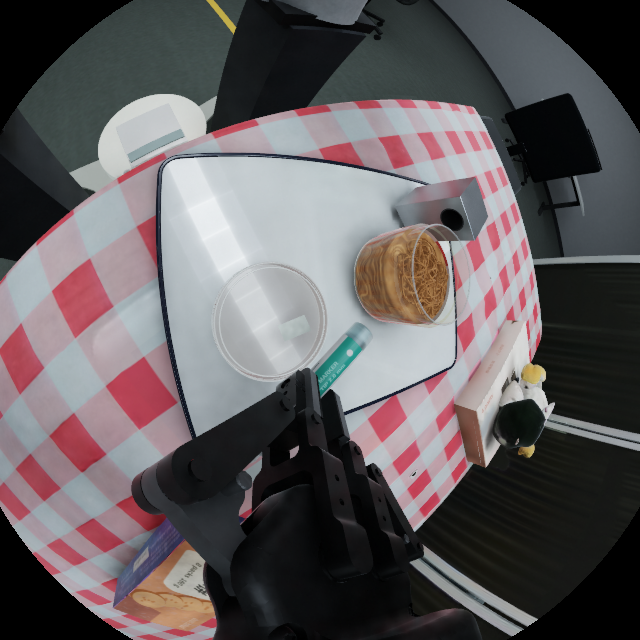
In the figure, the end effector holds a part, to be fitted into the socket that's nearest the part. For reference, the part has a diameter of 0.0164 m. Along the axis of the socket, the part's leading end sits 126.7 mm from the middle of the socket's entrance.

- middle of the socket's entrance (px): (451, 219)
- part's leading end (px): (364, 329)
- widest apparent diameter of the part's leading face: 24 px
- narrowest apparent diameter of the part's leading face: 7 px
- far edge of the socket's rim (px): (446, 226)
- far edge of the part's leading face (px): (362, 332)
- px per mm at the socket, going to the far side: 0.9
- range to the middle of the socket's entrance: 23.3 cm
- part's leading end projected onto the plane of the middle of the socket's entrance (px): (448, 224)
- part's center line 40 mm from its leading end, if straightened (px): (322, 378)
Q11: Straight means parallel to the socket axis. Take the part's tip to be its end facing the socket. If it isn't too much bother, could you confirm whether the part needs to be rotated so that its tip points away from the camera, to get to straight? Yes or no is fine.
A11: Yes
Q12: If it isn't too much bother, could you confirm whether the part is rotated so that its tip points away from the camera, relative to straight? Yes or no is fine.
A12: No
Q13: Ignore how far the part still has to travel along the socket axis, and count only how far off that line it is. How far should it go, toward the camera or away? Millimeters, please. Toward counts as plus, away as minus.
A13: +7.4 mm
